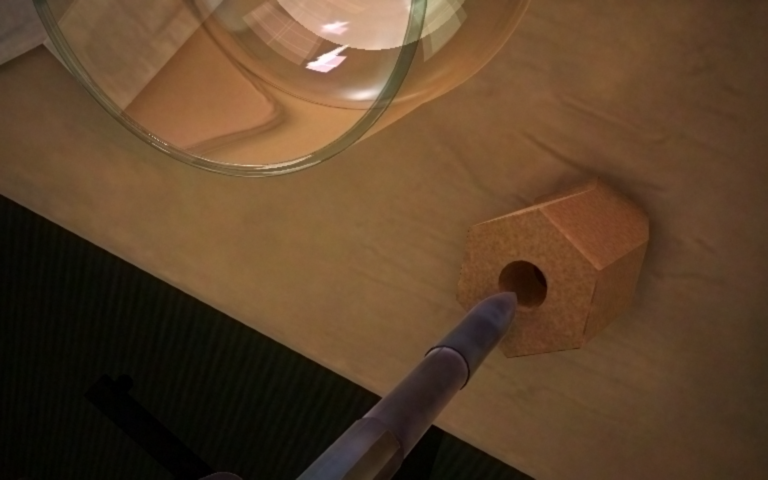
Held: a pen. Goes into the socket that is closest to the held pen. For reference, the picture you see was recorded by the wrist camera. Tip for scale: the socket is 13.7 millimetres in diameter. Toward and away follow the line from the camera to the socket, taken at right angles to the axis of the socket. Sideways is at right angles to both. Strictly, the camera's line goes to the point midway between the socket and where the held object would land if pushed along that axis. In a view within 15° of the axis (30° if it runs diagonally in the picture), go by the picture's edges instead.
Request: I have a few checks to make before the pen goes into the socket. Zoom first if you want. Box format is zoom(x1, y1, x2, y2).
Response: zoom(410, 220, 580, 390)
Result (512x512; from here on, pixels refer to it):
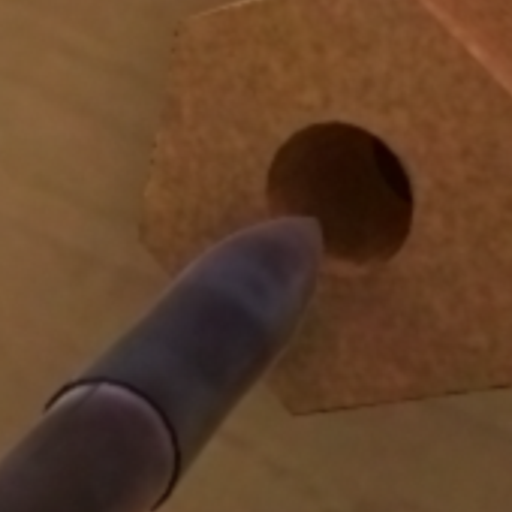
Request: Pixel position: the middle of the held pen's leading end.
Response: (312,224)
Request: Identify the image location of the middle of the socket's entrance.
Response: (338,199)
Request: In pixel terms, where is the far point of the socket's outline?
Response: (276,232)
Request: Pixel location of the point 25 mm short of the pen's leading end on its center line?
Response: (225,320)
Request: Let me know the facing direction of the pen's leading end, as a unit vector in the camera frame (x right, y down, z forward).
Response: [0.42, -0.22, 0.88]
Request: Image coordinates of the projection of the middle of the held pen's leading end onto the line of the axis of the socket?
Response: (326,205)
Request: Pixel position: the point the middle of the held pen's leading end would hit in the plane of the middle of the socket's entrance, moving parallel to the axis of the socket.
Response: (324,218)
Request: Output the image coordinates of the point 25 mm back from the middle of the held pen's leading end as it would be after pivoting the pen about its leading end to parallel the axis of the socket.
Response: (171,302)
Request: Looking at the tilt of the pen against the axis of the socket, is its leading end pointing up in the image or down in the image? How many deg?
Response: 7° up
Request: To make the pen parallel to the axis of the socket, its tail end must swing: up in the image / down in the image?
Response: Up
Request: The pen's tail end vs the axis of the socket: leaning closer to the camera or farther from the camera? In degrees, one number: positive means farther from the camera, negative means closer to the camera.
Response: -7
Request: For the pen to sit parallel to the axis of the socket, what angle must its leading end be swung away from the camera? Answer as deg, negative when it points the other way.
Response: -7
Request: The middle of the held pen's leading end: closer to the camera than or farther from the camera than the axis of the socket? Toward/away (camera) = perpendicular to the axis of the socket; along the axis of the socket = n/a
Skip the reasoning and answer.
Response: Farther
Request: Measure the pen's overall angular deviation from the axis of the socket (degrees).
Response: 10
